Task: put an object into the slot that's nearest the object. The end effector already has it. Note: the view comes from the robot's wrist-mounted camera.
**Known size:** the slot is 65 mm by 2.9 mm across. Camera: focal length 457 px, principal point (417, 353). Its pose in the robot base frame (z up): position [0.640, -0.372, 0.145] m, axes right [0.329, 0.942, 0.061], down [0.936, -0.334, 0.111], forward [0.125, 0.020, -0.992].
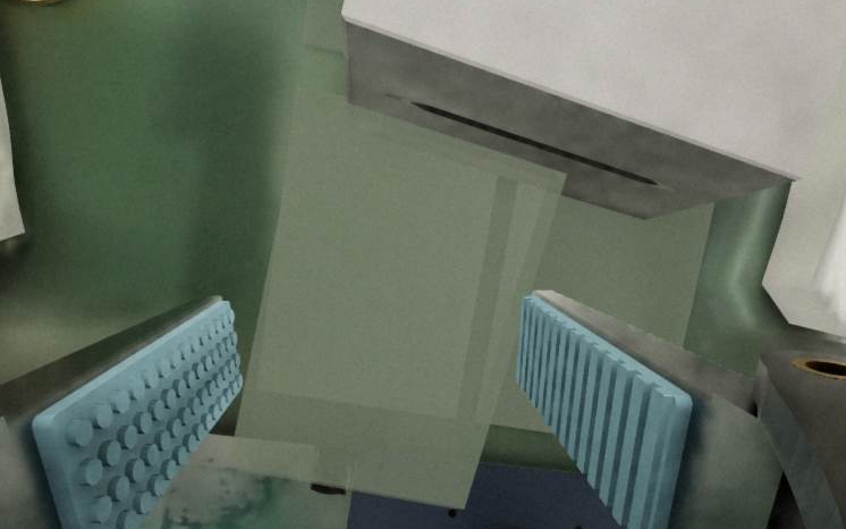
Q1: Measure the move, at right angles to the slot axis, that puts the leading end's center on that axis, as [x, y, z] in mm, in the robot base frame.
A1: [13.1, 19.5, -2.6]
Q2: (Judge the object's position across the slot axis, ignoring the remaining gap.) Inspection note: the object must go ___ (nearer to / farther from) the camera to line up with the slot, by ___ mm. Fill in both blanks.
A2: Farther from, 5.5 mm
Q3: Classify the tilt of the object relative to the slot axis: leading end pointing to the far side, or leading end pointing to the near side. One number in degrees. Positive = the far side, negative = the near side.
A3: -5
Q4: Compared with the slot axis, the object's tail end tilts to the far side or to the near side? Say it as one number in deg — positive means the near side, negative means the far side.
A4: -5
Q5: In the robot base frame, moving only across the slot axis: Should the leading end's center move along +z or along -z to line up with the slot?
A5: -z
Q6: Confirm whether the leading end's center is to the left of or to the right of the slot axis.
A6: Left
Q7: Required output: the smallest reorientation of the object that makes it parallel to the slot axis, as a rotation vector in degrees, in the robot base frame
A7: [-3, -4, 0]
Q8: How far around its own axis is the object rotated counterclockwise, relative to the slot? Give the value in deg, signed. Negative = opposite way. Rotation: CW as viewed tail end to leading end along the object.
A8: -1
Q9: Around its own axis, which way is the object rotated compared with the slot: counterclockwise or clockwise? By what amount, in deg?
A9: 1 degree clockwise
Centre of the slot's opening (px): (540, 145)
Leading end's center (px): (442, 133)
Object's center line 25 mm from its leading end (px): (414, 241)
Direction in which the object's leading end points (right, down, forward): [0.26, -0.95, -0.17]
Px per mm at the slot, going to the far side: 1.8
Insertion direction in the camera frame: [0.25, -0.96, -0.09]
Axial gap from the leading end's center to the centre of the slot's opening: 4.7 mm
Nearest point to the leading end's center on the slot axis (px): (535, 165)
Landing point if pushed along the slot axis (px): (447, 113)
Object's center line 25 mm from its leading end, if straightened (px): (415, 240)
